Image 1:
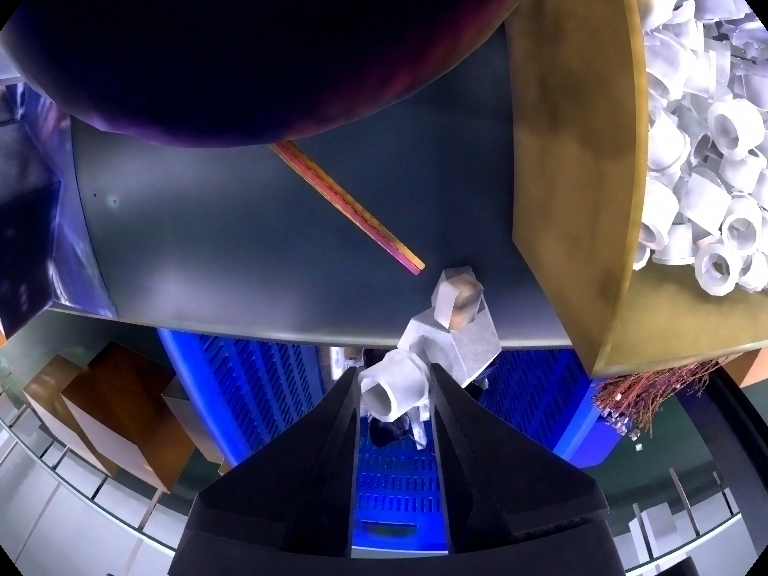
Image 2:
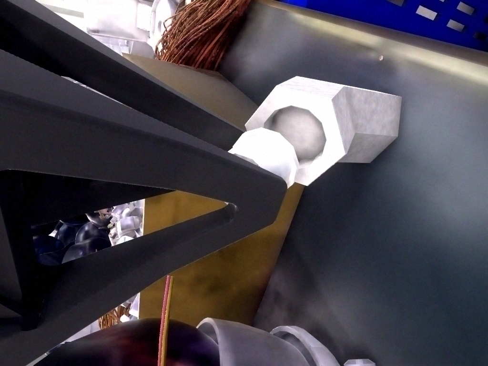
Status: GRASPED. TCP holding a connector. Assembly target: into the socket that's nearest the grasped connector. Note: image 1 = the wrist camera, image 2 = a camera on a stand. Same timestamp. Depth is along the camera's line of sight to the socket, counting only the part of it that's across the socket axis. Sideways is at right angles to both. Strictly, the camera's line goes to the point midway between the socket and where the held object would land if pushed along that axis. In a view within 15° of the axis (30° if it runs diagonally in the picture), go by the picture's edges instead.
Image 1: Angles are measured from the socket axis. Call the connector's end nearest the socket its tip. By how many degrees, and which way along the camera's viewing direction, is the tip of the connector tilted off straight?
4.8° away from the camera
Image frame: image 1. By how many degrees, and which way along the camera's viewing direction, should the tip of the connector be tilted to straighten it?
4.8° toward the camera
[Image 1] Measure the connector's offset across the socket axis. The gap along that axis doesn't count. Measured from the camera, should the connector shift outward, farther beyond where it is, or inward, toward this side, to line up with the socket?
Outward
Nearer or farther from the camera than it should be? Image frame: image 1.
nearer
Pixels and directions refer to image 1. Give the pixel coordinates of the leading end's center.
(408, 376)
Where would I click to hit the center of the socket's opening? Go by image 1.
(429, 361)
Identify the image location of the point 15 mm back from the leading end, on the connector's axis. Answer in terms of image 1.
(380, 394)
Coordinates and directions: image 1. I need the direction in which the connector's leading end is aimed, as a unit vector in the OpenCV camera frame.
[0.70, -0.25, 0.67]
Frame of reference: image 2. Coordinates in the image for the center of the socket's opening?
(292, 139)
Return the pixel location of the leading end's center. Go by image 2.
(265, 161)
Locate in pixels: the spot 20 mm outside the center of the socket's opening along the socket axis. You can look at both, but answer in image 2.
(274, 158)
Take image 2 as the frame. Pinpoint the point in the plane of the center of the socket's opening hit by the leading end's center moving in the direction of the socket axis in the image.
(281, 145)
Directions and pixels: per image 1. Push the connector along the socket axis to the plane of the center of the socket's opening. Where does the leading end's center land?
(436, 357)
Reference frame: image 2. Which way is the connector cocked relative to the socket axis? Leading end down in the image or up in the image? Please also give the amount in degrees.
Up, 3.3°
